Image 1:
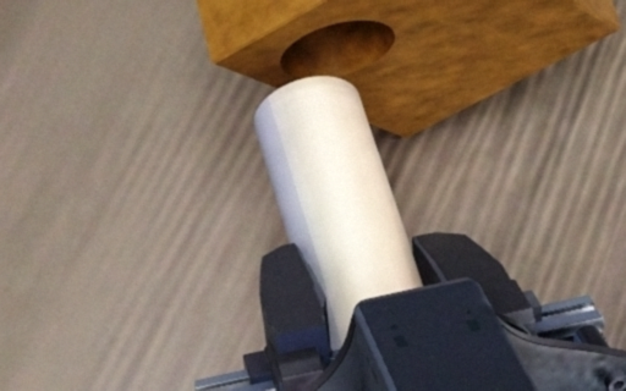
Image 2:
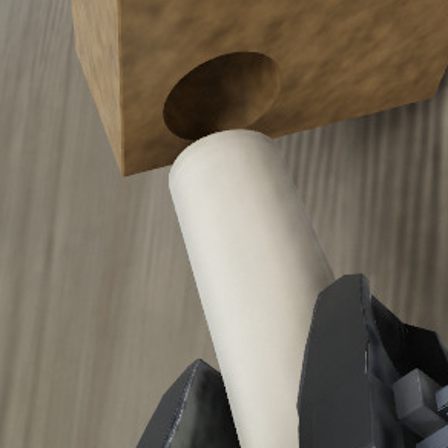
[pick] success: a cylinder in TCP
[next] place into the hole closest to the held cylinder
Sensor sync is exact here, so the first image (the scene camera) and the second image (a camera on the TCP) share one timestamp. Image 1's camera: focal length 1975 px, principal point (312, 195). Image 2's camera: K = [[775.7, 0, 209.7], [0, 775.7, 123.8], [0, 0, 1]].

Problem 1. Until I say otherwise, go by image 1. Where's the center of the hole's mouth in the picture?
(337, 50)

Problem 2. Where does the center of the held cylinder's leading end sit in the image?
(306, 108)

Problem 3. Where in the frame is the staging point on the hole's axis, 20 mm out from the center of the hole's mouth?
(355, 115)

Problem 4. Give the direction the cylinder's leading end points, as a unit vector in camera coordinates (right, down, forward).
[-0.25, -0.82, 0.52]

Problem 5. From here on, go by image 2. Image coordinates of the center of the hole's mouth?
(223, 98)

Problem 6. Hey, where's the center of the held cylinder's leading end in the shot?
(225, 169)

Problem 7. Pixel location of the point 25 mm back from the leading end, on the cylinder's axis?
(252, 248)

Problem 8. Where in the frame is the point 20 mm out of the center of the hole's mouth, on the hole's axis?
(254, 159)

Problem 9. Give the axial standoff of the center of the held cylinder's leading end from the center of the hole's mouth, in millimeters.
12.8

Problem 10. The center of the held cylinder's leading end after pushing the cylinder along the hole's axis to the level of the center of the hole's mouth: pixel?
(207, 131)

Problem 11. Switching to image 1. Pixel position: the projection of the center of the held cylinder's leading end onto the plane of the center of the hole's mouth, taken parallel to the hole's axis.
(295, 67)

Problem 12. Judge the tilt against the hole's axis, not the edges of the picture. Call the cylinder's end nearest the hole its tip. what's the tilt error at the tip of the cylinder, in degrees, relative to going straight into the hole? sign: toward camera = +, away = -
-9.4°

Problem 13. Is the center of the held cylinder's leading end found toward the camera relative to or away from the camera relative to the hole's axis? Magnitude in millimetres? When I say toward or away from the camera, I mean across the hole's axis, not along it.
2.9 mm away

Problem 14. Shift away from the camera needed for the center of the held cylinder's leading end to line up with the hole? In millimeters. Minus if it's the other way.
-2.9
